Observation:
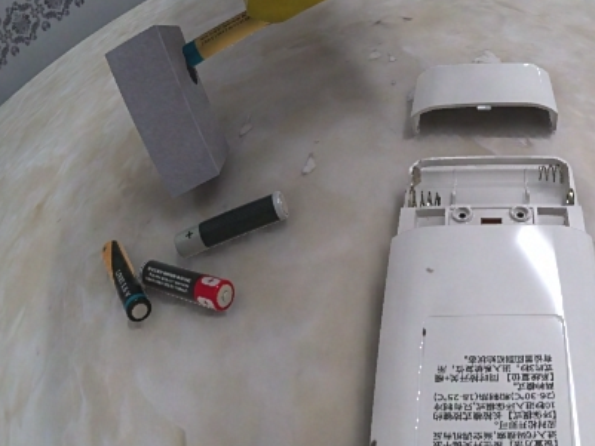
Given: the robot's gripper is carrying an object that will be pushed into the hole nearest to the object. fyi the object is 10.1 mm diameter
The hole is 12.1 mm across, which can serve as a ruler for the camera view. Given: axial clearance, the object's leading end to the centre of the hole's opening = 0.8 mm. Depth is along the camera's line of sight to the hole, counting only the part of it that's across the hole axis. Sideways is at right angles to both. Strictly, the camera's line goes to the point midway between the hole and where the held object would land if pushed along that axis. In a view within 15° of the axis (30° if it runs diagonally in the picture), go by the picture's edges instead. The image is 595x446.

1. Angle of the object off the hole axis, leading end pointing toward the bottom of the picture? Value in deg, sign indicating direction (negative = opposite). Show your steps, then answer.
Leading end at x=186, y=57
20 mm back along its center line: x=231, y=31
If it were straight, that would be at x=233, y=35
The difference has a component of 4.1 px toward the top of the picture
At about 2.39 px/mm, that's 4.1 / 2.39 = 1.7 mm
Its back end leans asin(1.7 / 20) = 5° that way, so its leading end points toward the bottom of the picture
Answer: 5
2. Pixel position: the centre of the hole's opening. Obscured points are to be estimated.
x=191, y=71
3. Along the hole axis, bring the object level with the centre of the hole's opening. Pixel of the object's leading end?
x=184, y=58
